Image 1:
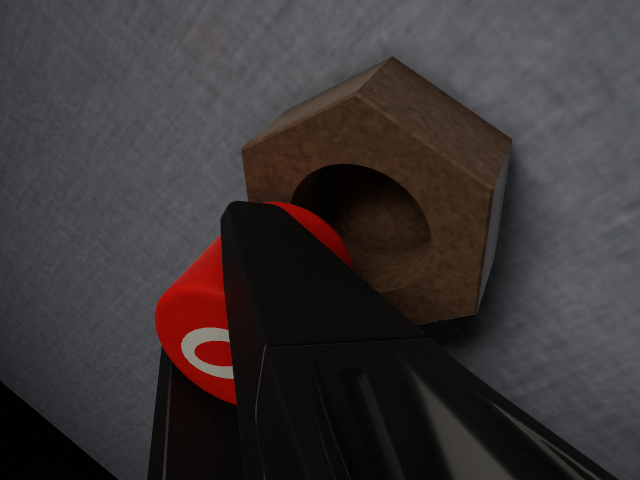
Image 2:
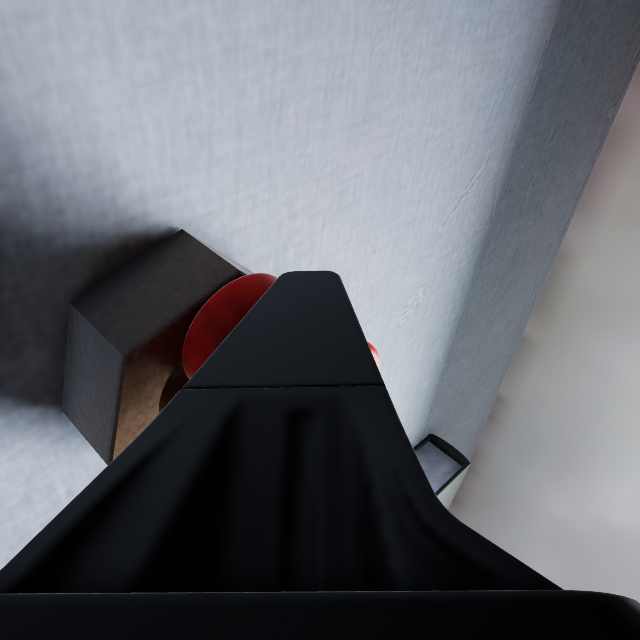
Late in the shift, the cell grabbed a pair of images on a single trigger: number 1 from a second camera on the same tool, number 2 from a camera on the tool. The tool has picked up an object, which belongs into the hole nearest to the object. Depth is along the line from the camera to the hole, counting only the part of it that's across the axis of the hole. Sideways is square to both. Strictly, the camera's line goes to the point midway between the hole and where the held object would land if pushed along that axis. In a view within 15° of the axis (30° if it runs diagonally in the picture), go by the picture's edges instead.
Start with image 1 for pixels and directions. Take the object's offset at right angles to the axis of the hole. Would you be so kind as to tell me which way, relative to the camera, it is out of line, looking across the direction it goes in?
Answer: Away from the camera
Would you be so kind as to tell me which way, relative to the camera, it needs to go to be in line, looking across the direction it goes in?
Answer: Toward the camera
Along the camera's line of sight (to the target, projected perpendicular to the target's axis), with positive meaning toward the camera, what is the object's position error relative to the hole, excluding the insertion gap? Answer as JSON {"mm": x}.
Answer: {"mm": -14}
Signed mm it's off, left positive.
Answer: 8 mm
